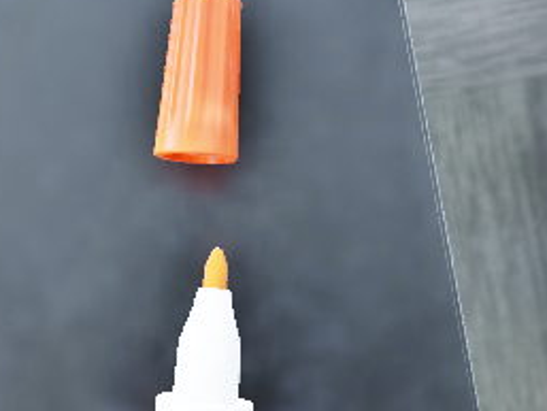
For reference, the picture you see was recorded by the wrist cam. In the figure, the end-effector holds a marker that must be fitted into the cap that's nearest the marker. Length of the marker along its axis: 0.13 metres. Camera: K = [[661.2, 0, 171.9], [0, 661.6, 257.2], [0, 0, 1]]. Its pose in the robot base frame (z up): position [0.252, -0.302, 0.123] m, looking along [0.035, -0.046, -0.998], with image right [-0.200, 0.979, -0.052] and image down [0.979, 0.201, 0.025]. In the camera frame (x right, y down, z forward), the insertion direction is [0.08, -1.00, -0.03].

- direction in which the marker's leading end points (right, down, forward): [0.09, -0.99, 0.07]

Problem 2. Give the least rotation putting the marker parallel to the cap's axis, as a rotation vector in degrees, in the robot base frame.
[-1, 6, 0]
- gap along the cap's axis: 15.0 mm
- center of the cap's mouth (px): [195, 158]
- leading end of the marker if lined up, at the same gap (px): [188, 244]

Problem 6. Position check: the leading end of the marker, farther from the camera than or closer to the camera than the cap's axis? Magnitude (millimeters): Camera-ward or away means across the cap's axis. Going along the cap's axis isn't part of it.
Unclear from this view: probably between 14.0 mm closer and 1.0 mm closer. I'd look again from closer, or from another side.
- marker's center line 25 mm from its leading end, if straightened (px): [206, 396]

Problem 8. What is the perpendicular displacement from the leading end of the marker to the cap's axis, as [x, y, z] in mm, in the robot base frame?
[0.6, -5.0, -4.1]

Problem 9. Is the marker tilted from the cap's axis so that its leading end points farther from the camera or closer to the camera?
farther

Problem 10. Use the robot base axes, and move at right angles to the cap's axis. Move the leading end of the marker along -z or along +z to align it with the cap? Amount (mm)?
Unclear from this view: probably between 12.0 mm -z and 1.0 mm +z. I'd look again from closer, or from another side.
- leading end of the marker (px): [218, 247]

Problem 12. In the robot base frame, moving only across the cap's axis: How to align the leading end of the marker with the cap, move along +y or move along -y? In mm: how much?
-y, 5.0 mm
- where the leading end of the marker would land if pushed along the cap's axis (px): [225, 157]
